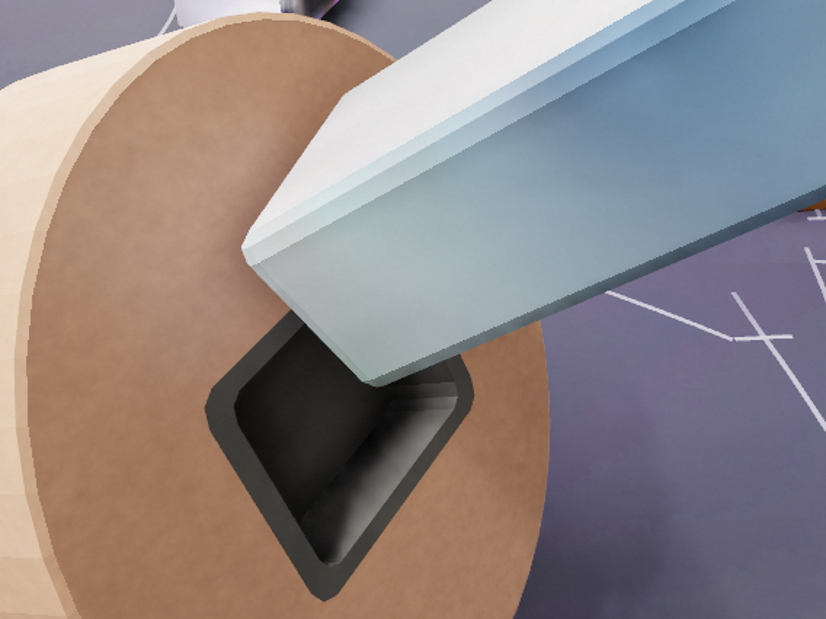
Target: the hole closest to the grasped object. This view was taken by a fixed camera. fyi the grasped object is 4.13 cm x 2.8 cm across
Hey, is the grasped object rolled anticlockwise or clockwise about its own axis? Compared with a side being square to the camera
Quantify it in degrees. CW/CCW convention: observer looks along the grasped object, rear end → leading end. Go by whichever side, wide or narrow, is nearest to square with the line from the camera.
Anticlockwise, 21°

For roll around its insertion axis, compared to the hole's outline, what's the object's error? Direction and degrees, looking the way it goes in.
Counterclockwise 8°

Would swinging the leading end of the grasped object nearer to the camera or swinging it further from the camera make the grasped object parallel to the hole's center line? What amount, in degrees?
Nearer, 2°

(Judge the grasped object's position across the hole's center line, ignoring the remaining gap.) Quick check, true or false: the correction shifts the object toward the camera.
False

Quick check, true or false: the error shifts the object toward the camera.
True

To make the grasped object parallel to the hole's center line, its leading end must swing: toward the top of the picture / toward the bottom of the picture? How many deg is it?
Up, 14°
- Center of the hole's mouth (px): (359, 400)
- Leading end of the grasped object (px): (350, 241)
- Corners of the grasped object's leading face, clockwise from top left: (337, 100), (446, 230), (364, 395), (228, 256)
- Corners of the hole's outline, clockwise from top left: (387, 238), (462, 397), (329, 577), (225, 404)
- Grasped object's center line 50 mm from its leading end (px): (633, 91)
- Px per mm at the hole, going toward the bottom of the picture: 6.2
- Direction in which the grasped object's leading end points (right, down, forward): [-0.79, 0.28, 0.55]
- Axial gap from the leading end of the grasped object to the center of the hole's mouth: 11.7 mm
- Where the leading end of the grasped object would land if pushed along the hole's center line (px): (290, 250)
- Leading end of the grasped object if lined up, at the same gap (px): (417, 396)
